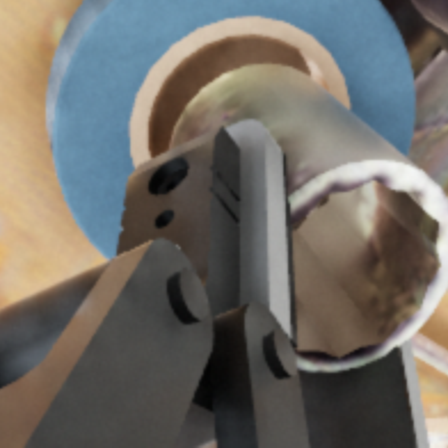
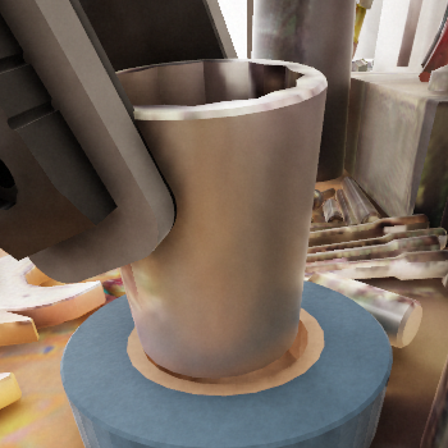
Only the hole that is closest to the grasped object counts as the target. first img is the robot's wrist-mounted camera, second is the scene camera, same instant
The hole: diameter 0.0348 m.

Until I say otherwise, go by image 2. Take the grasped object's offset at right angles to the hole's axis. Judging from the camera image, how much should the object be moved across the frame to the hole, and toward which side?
1.3 mm toward the right
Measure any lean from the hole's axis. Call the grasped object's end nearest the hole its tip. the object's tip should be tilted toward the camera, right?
yes
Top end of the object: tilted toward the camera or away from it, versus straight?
Toward
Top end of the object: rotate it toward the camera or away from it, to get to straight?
Away
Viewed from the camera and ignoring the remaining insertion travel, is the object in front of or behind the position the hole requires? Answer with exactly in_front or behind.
in_front
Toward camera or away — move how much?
2.3 mm away from the camera.
